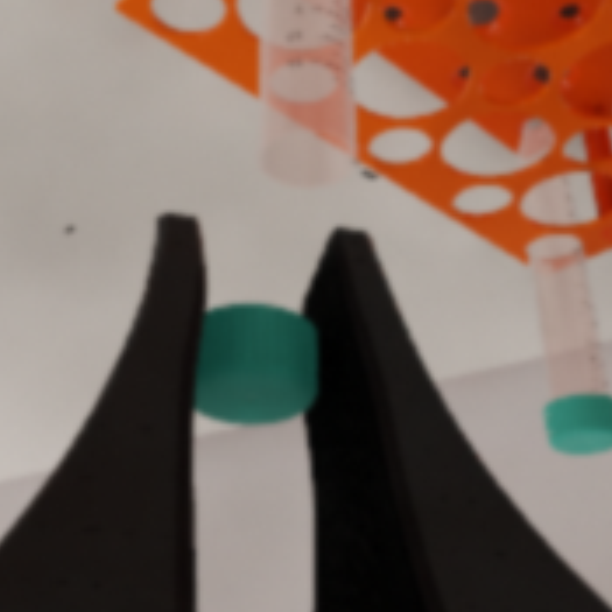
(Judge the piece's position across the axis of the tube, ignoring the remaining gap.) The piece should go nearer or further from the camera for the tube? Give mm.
Nearer, 7 mm.

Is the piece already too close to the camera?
No

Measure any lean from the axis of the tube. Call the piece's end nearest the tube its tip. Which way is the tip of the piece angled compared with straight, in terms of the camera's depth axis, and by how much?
Away from the camera, 3°

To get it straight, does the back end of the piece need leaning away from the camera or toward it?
Away from the camera

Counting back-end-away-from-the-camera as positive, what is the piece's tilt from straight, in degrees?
-3 degrees

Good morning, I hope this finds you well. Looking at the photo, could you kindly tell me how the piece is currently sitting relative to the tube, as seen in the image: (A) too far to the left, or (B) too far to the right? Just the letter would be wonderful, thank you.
A

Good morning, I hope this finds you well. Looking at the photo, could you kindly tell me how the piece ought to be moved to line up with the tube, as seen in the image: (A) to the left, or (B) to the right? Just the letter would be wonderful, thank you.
B
